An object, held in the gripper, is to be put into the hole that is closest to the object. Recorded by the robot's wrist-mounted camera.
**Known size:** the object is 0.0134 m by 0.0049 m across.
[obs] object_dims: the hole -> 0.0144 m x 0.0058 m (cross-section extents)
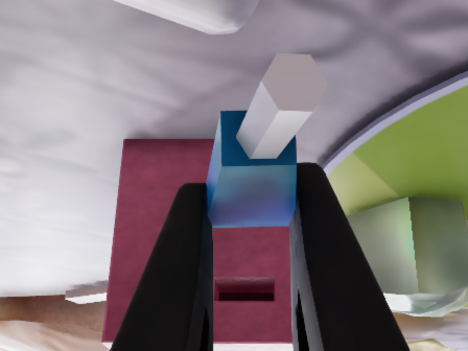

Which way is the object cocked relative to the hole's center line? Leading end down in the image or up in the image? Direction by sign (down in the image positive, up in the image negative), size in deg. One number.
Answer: -14
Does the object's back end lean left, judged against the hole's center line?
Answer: no
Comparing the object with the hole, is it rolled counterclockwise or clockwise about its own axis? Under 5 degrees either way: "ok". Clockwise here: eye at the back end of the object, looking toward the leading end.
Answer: ok
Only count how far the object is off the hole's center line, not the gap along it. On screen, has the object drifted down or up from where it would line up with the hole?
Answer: Down
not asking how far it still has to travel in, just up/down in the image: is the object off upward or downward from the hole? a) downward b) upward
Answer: a
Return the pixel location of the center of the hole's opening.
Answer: (244, 288)
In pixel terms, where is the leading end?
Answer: (248, 211)
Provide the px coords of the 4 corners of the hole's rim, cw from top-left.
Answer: (214, 277), (275, 277), (275, 301), (214, 300)
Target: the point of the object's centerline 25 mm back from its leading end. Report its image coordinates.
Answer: (256, 175)
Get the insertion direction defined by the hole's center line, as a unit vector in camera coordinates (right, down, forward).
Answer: [0.01, 0.40, 0.91]
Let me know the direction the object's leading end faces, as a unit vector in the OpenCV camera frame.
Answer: [-0.04, 0.17, 0.98]
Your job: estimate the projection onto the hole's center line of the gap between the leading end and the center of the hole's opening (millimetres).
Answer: 57.0
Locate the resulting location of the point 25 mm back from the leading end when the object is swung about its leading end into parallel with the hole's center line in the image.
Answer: (244, 124)
